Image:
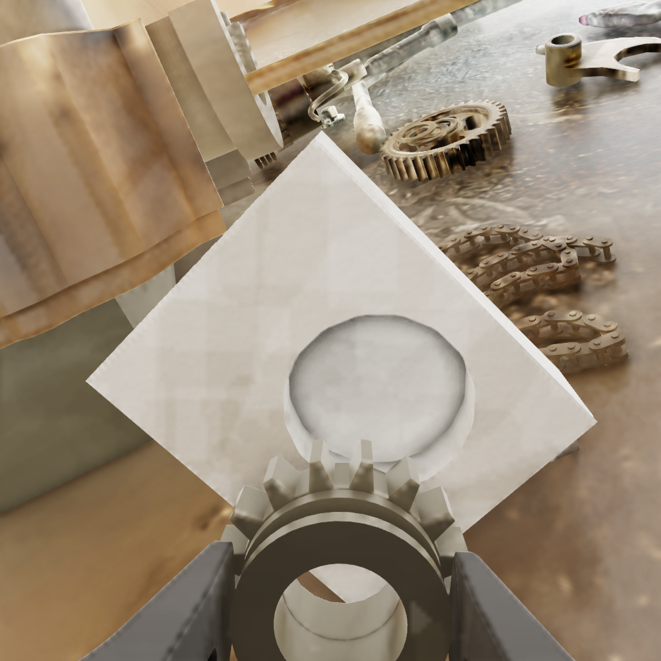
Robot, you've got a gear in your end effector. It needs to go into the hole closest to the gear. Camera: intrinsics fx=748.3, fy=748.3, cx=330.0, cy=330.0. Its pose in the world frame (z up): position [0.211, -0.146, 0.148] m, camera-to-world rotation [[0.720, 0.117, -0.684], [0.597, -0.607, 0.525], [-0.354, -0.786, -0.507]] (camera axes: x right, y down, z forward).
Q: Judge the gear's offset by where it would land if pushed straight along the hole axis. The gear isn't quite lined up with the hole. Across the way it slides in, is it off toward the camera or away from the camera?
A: away

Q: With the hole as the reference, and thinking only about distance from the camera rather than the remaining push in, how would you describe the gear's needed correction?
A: Closer to the camera

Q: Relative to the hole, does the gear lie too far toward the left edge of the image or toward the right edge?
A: It lies too far toward the left edge.

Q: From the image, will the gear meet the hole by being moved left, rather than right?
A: No

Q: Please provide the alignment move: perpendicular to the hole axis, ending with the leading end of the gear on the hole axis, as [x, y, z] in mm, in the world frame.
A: [6.1, 8.3, 6.8]

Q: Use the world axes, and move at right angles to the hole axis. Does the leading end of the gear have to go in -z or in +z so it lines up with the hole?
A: +z

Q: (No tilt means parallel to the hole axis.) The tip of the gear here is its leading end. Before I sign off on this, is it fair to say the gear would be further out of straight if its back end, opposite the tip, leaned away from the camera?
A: No

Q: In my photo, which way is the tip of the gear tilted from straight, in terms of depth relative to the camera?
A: Away from the camera

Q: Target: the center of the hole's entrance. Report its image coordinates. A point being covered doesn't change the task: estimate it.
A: [378, 405]

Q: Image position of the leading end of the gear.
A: [342, 551]

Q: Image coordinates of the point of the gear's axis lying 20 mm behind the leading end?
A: [340, 618]

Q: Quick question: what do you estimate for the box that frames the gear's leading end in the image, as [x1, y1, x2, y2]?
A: [225, 438, 461, 659]

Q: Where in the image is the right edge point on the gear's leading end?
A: [462, 549]

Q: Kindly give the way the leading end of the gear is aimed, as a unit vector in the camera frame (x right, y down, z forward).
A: [0.03, -0.17, 0.99]

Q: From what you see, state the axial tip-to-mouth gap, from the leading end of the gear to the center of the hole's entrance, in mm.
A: 36.5 mm

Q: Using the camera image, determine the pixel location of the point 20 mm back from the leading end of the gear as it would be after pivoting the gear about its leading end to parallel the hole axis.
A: [340, 635]

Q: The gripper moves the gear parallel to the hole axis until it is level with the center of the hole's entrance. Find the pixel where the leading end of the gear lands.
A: [345, 450]
